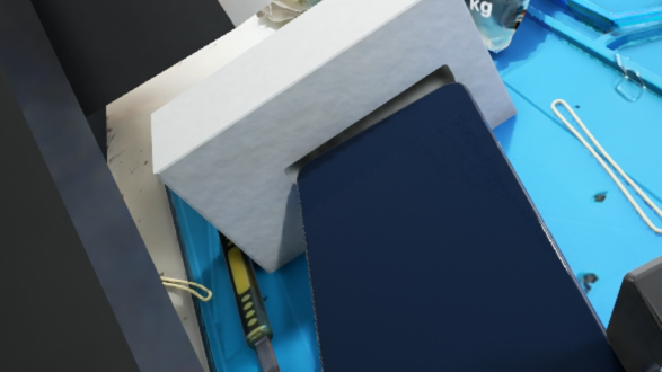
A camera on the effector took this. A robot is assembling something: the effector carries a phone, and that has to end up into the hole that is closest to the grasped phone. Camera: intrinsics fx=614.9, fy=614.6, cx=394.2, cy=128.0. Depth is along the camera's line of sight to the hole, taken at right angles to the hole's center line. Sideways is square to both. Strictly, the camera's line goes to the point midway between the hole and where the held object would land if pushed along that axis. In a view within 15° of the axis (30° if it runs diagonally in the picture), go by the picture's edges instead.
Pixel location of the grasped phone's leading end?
(379, 128)

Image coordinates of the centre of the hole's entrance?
(371, 127)

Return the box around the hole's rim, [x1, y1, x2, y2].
[283, 68, 455, 184]

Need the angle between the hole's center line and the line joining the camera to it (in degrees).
38 deg

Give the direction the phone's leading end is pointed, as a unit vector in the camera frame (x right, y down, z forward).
[-0.21, -0.59, 0.78]

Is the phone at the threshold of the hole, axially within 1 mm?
No

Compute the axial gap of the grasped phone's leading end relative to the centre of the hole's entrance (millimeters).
10 mm

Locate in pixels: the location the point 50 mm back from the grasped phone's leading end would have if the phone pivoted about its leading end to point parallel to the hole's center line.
(427, 211)

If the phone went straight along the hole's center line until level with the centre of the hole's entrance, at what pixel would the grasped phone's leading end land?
(372, 115)

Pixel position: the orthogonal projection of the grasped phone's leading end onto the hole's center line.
(379, 141)

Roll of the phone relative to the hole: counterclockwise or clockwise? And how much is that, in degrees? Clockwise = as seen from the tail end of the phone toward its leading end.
0 deg

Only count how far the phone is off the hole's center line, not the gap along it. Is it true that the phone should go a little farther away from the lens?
Yes

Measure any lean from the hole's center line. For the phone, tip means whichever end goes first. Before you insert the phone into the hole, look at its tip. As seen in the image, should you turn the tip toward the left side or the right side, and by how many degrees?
The left side, 7 degrees

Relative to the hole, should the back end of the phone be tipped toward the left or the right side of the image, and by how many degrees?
Toward the right side, 7 degrees

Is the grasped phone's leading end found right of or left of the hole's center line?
Right

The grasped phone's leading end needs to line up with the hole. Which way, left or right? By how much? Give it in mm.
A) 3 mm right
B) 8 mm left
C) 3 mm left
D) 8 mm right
C
